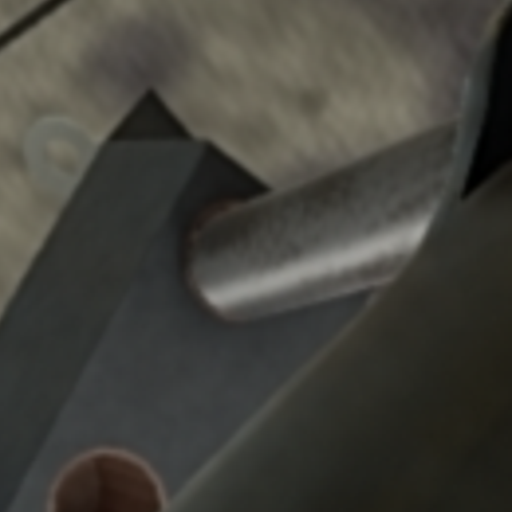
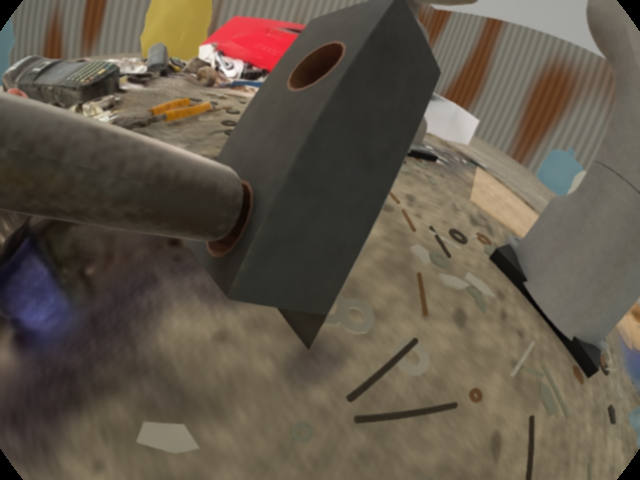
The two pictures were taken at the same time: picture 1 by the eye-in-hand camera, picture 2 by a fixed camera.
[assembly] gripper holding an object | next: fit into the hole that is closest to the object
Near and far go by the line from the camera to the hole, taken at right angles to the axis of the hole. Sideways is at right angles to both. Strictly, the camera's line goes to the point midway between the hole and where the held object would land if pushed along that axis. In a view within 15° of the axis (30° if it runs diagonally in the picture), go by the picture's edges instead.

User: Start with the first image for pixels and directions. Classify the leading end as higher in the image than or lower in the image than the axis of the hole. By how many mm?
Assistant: 1.3 mm lower
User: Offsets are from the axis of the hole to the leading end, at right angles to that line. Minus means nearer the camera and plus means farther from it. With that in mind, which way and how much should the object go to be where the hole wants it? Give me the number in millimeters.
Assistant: +3.5 mm
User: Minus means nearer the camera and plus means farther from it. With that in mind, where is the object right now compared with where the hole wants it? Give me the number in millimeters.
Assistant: -3.5 mm
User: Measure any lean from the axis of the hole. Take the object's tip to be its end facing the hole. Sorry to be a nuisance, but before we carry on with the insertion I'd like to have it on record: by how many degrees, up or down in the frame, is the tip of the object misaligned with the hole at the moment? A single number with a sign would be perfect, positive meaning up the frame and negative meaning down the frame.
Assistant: -11°
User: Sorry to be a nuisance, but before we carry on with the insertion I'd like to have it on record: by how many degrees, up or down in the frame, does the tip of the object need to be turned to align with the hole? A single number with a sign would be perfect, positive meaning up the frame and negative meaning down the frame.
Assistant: +11°
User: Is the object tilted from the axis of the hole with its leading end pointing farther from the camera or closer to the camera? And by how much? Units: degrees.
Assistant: 5° farther
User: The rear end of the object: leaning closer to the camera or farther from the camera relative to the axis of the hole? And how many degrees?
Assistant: 5° closer
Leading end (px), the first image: (236, 266)
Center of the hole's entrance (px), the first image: (238, 260)
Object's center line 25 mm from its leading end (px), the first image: (301, 245)
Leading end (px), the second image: (220, 204)
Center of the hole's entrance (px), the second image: (226, 217)
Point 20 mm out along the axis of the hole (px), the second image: (168, 191)
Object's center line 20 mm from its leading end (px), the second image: (157, 188)
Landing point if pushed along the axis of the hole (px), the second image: (234, 210)
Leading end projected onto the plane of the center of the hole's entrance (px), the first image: (222, 265)
